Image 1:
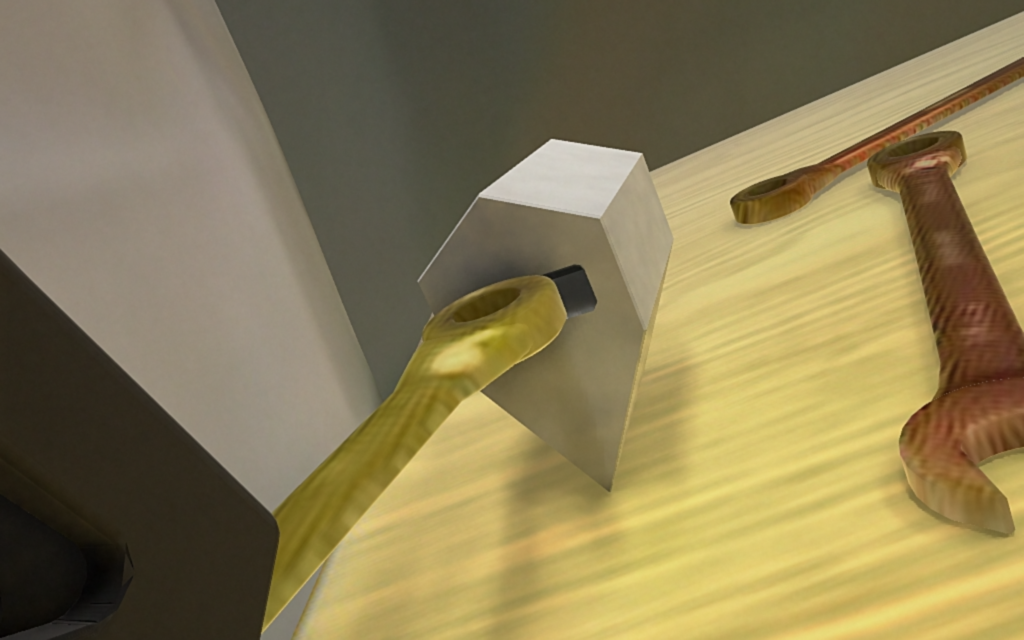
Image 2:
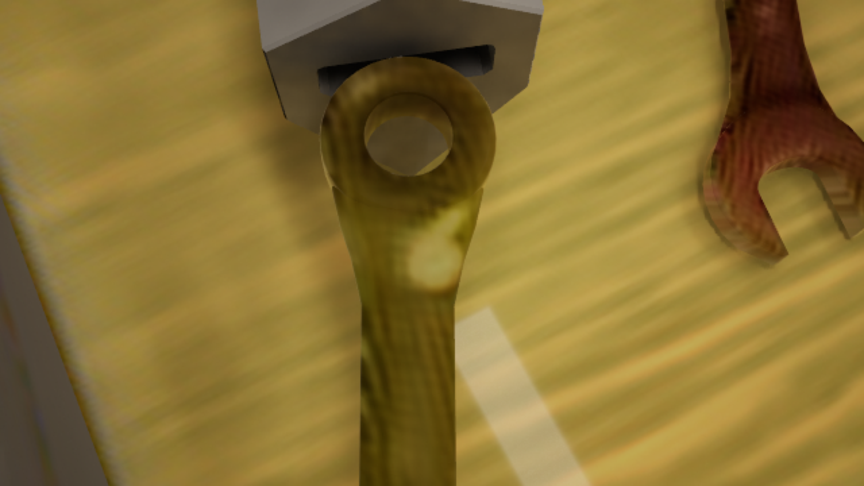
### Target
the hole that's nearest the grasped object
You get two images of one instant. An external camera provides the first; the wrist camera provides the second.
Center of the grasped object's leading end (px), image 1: (522, 294)
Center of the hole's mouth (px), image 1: (526, 305)
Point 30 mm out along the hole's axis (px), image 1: (468, 388)
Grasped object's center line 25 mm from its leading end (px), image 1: (455, 366)
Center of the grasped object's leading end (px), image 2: (407, 65)
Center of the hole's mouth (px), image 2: (406, 71)
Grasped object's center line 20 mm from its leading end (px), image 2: (408, 206)
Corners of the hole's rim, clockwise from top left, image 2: (314, 68), (496, 43), (492, 73), (321, 97)
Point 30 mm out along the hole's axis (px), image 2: (440, 280)
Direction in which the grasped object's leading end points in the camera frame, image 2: [-0.01, -0.96, 0.29]
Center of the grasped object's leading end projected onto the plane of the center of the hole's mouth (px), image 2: (407, 63)
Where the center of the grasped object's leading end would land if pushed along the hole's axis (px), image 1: (522, 294)

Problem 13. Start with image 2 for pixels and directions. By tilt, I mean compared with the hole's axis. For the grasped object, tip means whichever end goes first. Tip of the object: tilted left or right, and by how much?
Right by 8.1°

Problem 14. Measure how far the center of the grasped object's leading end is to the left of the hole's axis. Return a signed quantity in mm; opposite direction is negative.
0

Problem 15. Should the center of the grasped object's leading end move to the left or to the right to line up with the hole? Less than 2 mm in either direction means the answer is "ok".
ok

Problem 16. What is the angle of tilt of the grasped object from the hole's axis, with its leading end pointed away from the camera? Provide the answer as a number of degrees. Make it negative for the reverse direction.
-0.4

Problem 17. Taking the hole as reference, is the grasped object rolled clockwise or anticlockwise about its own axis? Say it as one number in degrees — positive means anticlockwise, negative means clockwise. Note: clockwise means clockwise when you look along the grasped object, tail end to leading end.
-2.6

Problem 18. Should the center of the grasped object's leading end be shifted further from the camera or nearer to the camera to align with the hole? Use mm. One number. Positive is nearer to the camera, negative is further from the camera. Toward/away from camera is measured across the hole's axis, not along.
-2

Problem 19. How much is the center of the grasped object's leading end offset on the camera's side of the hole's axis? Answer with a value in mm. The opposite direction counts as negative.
2

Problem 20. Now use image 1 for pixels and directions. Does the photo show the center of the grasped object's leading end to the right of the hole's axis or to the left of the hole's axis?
Left

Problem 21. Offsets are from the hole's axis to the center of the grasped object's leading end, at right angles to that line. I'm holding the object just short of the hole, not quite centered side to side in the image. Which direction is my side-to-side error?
Leftward.

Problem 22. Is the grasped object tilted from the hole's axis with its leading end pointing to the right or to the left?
Right

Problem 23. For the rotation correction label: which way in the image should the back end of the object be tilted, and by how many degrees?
Right, 7.0°
